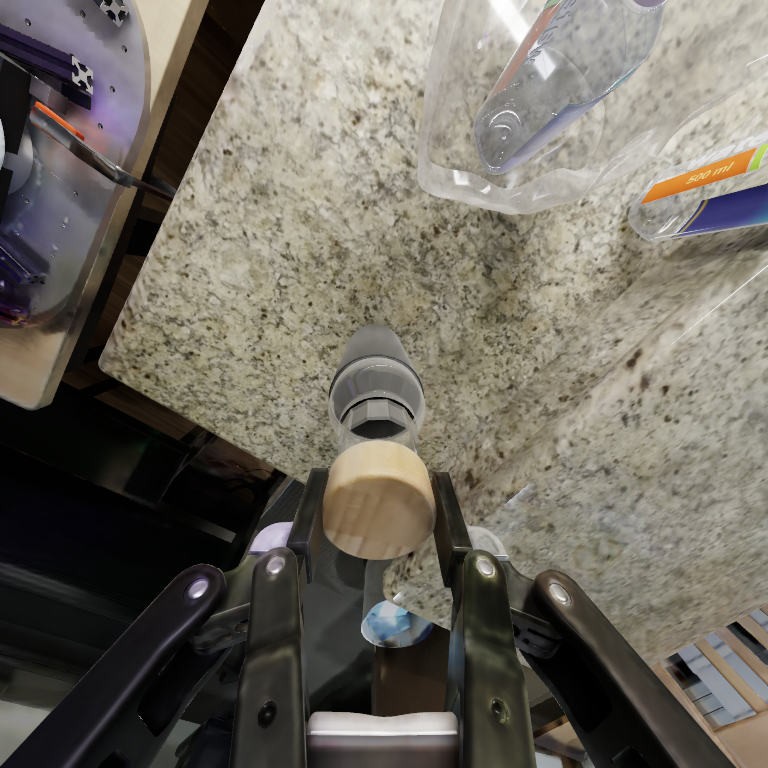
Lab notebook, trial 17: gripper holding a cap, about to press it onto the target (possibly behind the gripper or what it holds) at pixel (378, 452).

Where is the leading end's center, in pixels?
(378, 481)
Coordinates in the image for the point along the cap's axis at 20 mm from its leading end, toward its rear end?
(378, 515)
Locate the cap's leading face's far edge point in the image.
(379, 518)
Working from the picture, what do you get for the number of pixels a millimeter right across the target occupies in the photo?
1.9
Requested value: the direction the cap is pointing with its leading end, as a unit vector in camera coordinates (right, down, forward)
[-0.02, -0.37, 0.93]
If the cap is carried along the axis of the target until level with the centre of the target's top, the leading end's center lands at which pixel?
(378, 469)
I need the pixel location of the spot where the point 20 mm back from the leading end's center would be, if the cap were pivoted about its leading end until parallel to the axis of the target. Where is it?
(379, 514)
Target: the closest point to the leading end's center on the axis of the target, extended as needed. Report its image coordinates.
(379, 464)
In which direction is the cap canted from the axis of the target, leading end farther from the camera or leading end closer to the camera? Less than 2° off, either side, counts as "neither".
neither
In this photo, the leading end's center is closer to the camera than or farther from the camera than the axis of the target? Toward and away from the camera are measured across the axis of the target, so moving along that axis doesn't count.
Farther
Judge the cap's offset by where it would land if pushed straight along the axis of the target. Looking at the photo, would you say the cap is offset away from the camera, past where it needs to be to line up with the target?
Yes
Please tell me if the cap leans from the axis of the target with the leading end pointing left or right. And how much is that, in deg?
Right, 1.4°
